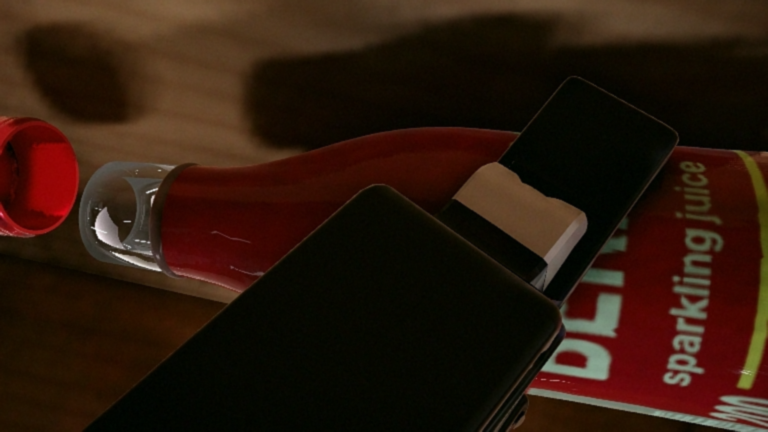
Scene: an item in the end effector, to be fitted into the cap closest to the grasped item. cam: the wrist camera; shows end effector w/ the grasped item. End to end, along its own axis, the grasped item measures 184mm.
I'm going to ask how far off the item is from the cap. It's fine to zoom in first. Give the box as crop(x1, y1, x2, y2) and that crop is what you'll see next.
crop(0, 12, 420, 432)
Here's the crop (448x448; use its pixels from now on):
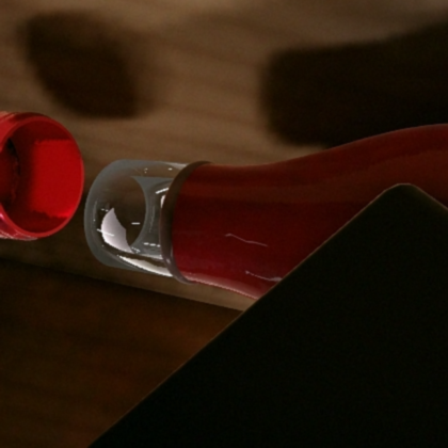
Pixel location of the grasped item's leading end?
(122, 213)
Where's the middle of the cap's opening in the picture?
(42, 177)
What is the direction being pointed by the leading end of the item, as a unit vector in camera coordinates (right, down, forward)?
[-0.97, -0.11, 0.21]
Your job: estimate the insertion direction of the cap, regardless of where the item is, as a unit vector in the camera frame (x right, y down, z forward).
[-0.98, -0.07, 0.20]
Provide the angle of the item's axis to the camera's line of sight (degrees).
54
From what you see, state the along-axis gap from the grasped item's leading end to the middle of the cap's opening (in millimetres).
16
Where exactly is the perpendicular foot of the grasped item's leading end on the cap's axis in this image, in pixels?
(106, 181)
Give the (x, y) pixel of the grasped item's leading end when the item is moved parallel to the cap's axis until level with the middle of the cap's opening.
(60, 208)
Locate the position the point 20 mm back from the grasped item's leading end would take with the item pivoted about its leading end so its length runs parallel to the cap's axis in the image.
(203, 219)
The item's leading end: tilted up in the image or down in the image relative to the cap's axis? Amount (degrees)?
2 deg up
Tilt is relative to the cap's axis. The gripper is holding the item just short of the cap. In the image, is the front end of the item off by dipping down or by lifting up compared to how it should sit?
up
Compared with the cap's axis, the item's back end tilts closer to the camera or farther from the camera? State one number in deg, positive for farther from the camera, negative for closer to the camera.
-1
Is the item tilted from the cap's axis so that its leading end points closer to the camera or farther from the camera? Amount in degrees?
1 deg farther
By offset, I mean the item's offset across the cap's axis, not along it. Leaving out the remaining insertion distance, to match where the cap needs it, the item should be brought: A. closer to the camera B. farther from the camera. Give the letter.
A
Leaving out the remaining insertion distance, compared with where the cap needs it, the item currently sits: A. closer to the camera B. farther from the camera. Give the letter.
B
